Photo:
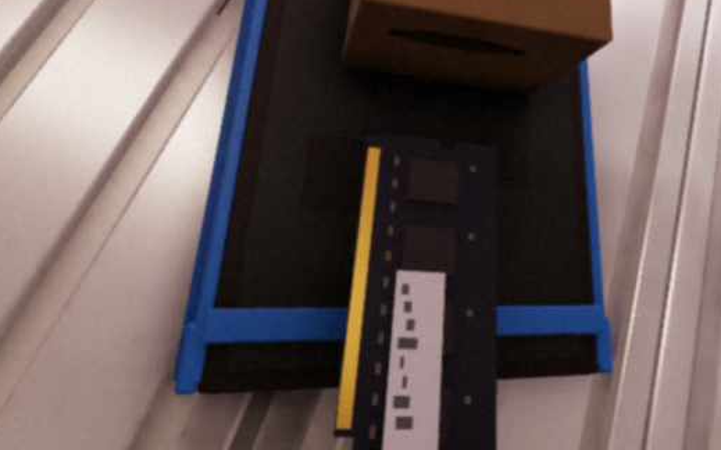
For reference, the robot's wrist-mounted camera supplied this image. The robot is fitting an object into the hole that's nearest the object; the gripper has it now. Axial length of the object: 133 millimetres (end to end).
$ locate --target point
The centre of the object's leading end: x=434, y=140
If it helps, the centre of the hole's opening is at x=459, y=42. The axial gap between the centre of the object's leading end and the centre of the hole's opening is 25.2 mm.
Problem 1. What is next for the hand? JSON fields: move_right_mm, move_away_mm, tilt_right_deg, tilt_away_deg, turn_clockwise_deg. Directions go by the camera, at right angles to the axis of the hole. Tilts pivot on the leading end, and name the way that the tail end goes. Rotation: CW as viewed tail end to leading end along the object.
{"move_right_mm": 4.1, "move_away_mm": 1.7, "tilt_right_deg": -2, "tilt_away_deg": 6, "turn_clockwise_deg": 0}

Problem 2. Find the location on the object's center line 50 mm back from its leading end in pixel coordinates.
x=418, y=401

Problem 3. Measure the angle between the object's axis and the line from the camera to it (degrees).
72 degrees

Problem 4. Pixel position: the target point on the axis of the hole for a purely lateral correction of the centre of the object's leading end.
x=451, y=143

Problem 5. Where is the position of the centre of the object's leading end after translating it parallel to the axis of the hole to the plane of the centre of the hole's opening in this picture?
x=442, y=39
